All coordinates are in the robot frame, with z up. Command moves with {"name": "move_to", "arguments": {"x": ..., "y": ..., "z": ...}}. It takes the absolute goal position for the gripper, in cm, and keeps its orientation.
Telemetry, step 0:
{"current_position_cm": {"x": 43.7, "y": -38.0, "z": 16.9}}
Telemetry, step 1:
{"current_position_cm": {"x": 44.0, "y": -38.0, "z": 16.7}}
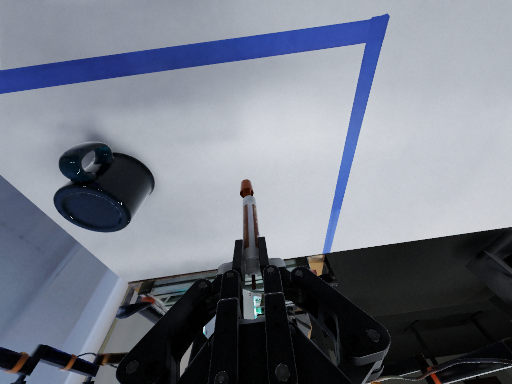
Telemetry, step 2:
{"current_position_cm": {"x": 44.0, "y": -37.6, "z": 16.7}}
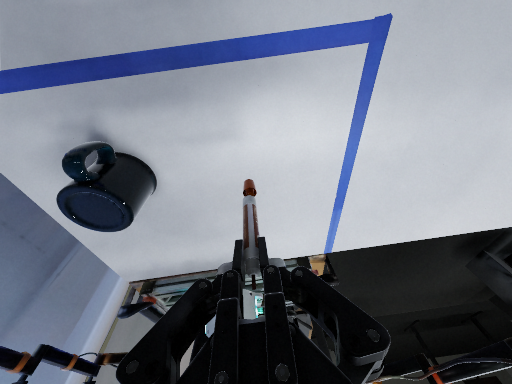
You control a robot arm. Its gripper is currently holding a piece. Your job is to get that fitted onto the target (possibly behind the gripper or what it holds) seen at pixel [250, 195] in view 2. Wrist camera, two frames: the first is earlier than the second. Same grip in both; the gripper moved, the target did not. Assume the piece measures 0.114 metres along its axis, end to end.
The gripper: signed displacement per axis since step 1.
{"x": 0.0, "y": 0.4, "z": 0.0}

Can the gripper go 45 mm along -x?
{"name": "move_to", "arguments": {"x": 39.5, "y": -37.6, "z": 16.7}}
